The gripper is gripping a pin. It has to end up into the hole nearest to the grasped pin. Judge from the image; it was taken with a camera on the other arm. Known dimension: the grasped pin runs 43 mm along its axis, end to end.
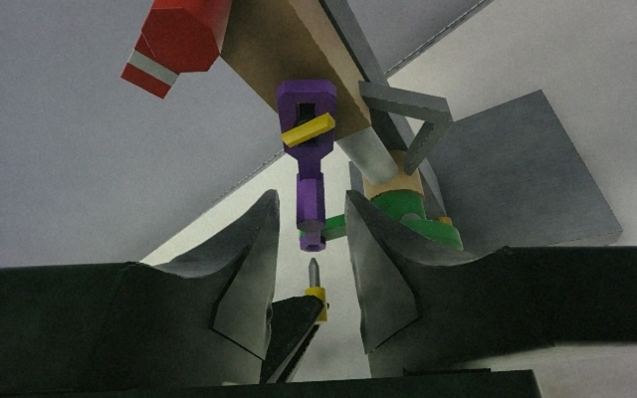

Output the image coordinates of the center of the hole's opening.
(313, 247)
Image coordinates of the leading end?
(313, 257)
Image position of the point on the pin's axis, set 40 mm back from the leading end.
(317, 317)
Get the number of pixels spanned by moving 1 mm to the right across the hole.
1.4
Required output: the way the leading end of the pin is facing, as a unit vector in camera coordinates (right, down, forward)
[-0.07, -0.86, 0.51]
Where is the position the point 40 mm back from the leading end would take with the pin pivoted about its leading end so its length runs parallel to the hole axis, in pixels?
(315, 317)
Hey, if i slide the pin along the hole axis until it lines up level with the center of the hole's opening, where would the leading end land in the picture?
(312, 251)
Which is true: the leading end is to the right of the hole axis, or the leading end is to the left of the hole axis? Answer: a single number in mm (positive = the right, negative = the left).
-0.1
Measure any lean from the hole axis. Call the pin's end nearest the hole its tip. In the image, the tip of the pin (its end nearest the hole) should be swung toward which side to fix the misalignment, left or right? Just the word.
right
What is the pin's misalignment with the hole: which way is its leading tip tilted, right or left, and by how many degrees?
Left, 2 degrees
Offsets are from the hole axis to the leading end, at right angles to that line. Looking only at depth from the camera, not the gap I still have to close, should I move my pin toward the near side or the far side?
Toward the near side.
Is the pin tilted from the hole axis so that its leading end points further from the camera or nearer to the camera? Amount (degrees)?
0 degrees
